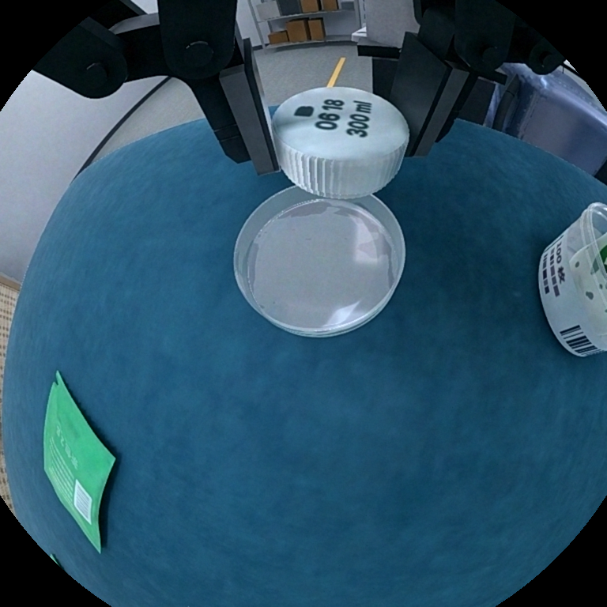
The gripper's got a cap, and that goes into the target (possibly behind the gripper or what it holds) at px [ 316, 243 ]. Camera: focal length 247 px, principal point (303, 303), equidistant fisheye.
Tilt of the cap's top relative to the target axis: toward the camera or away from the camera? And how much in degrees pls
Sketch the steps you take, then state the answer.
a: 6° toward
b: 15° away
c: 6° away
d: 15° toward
If it were straight, the cap would be seen about 52° from end-on
It's seen about 46° from end-on
Its top leans 52 - 46 = 6° toward the camera, so its leading end points away from the camera
Answer: a

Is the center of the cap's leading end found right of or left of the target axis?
right

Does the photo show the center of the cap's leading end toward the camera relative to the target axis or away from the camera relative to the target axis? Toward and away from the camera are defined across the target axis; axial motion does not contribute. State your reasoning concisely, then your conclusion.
Leading end at (338, 155), target at (316, 243)
Gap along the axis ≈ 16.4 mm
Pushed straight in, it lands at (341, 187)
Its miss has a component of 52.2 px away from the camera
Scale that way ≈ 2.13 px/mm
Offset = 52.2 / 2.13 = 24.5 mm
Answer: away

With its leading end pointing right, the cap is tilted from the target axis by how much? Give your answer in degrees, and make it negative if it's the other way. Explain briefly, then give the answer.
Leading end at (338, 155)
10 mm back along its center line: (339, 133)
If it were straight, that would be at (336, 131)
The difference has a component of 2.8 px right
At about 3.24 px/mm, that's 2.8 / 3.24 = 0.9 mm
Its top leans asin(0.9 / 10) = 5° that way, so its leading end points left
Answer: -5

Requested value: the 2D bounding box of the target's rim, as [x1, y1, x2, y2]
[236, 182, 402, 328]

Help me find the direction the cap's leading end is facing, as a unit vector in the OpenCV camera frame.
[0.08, 0.21, 0.97]
